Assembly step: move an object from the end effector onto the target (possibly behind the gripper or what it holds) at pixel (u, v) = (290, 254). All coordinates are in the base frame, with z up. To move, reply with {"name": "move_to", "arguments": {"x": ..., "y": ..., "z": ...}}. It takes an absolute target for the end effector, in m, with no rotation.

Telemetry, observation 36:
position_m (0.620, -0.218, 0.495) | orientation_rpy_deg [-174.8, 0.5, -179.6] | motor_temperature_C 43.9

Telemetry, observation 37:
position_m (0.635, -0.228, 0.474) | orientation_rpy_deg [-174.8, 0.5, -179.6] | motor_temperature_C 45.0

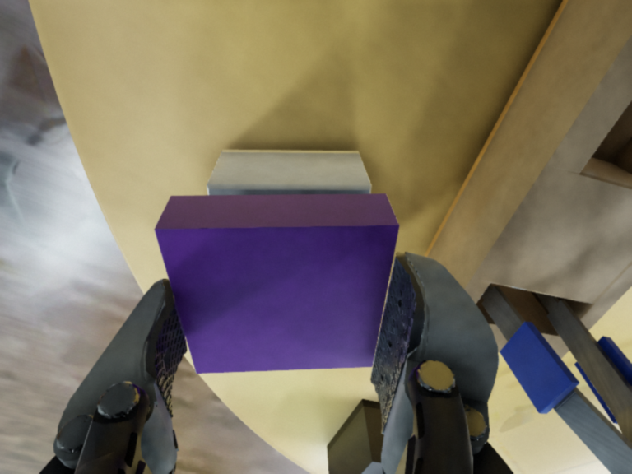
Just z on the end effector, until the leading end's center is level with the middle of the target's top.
{"name": "move_to", "arguments": {"x": 0.635, "y": -0.228, "z": 0.461}}

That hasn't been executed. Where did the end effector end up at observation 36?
(0.620, -0.218, 0.495)

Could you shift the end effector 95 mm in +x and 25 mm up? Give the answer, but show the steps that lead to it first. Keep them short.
Now at (0.635, -0.228, 0.474)
Move by (0.095, 0.000, 0.025)
x: 0.635 + 0.095 = 0.730
y: -0.228 + 0.000 = -0.228
z: 0.474 + 0.025 = 0.499
Answer: {"name": "move_to", "arguments": {"x": 0.730, "y": -0.228, "z": 0.499}}
